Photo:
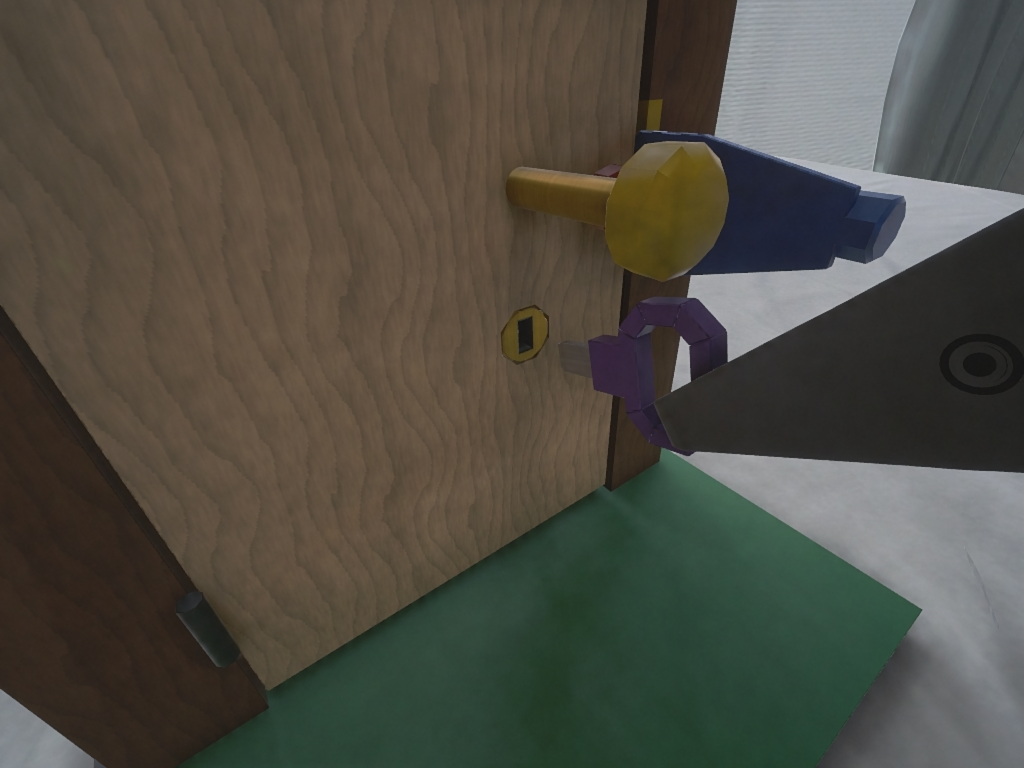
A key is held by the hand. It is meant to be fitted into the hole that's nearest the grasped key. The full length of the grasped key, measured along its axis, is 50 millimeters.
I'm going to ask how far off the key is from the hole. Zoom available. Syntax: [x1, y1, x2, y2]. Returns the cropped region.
[480, 260, 670, 450]
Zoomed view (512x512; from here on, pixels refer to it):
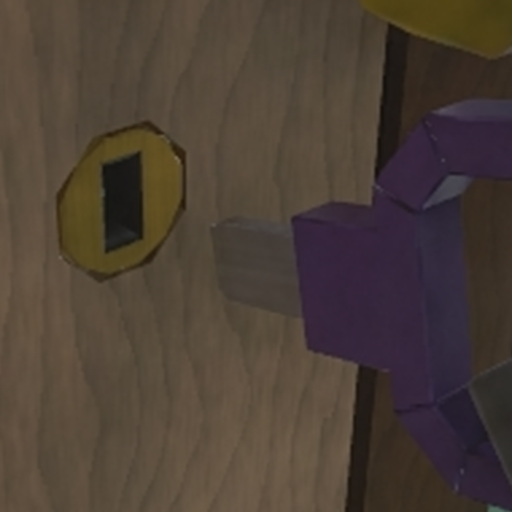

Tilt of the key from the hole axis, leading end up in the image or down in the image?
down

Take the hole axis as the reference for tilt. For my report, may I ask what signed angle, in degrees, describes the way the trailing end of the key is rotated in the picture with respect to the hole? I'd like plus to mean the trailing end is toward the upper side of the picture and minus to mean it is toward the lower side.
+12.6°

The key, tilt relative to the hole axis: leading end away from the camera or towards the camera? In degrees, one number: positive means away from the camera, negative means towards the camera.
8.9

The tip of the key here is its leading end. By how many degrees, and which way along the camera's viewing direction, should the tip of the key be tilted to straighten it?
8.9° toward the camera
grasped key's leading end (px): (218,256)
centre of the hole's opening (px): (122,202)
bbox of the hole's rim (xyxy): [104, 156, 139, 246]
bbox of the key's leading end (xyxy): [204, 216, 231, 295]
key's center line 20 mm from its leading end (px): (354,282)
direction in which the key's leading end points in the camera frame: [-0.57, -0.18, 0.80]
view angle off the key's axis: 41.6 degrees
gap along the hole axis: 17 mm
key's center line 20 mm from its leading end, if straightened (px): (351,334)
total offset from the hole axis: 0 mm
